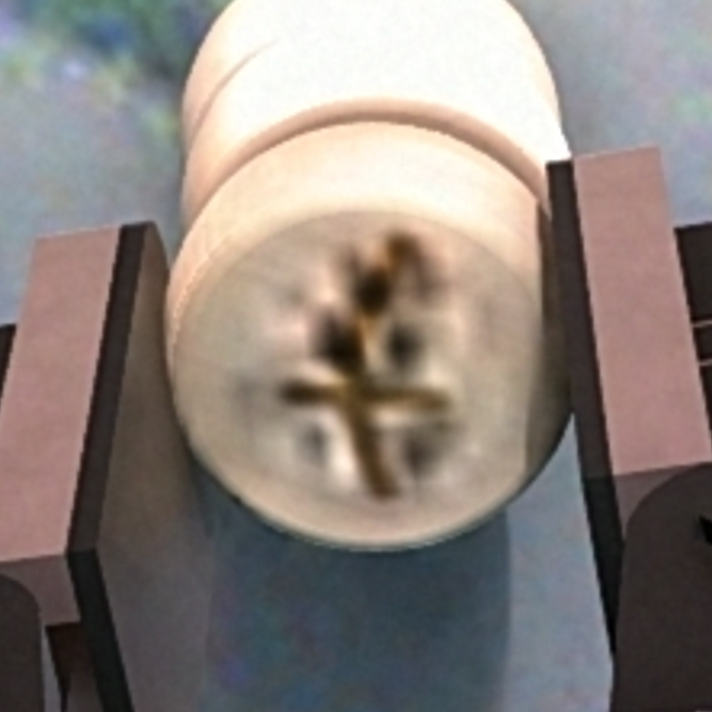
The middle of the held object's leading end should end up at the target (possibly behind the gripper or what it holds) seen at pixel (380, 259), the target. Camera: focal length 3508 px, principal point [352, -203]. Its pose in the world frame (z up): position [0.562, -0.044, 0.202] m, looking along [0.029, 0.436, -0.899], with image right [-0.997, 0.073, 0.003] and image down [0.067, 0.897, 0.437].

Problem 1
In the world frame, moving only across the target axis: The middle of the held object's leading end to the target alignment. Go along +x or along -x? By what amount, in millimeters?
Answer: 0.3 mm -x
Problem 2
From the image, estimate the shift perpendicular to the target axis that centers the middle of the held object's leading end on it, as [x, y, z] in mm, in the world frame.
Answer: [-0.3, -0.2, 0.0]
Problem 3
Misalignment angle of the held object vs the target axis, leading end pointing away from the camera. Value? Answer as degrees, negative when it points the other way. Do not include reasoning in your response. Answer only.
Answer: 7.4
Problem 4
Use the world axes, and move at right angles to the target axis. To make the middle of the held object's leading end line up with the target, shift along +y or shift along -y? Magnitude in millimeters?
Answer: 0.2 mm -y
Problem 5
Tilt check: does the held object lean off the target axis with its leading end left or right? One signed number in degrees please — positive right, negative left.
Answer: 1.7
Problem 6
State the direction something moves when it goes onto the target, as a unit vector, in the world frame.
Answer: [0.00, 0.00, -1.00]
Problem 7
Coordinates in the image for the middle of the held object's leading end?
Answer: [375, 298]
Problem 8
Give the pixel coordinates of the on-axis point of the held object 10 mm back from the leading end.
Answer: [371, 376]
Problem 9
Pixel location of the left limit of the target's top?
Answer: [184, 263]
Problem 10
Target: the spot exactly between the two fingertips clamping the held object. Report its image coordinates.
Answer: [375, 388]
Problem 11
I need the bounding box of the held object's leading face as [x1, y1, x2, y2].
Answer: [176, 114, 575, 475]
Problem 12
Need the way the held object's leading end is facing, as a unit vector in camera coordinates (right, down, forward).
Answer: [0.03, -0.32, 0.95]
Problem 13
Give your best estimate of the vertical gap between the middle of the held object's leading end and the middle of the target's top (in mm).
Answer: 3.8
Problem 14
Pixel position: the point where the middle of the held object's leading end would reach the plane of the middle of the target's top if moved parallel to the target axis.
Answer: [374, 262]
